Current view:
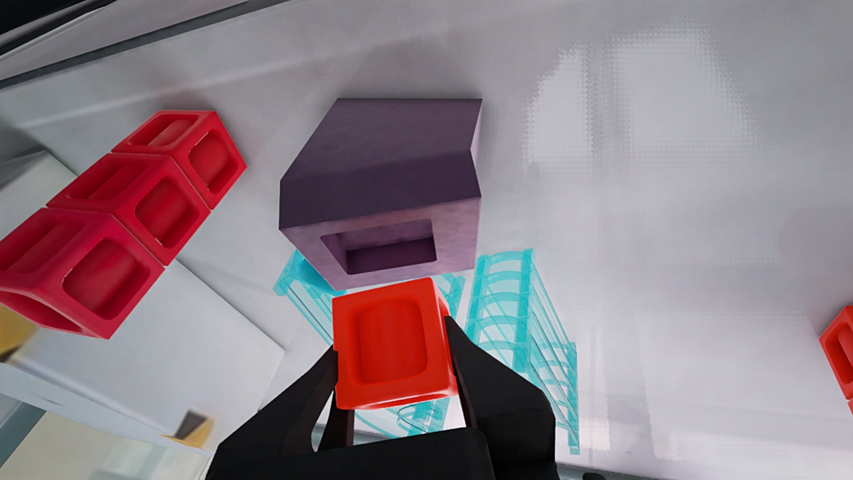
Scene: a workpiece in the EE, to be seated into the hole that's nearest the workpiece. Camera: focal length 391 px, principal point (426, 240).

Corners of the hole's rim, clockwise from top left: (318, 236), (431, 217), (437, 261), (347, 275)
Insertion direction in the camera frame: [-0.14, -0.89, 0.43]
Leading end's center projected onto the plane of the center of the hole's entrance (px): (389, 251)
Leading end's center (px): (394, 299)
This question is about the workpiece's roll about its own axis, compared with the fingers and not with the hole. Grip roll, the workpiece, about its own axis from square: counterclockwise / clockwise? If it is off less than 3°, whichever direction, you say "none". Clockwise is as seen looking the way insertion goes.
Counterclockwise
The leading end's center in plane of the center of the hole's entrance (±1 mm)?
No
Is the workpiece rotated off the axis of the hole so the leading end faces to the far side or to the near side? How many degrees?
0°
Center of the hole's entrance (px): (384, 250)
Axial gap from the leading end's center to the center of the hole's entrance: 24.7 mm
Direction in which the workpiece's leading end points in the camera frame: [-0.15, -0.89, 0.43]
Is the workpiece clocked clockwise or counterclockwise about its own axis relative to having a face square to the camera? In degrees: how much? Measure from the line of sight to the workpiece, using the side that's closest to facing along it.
14° counterclockwise
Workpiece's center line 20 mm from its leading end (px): (399, 342)
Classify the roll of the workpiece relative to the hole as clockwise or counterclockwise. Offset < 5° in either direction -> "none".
Counterclockwise
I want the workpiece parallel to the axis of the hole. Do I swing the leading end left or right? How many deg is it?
1° right
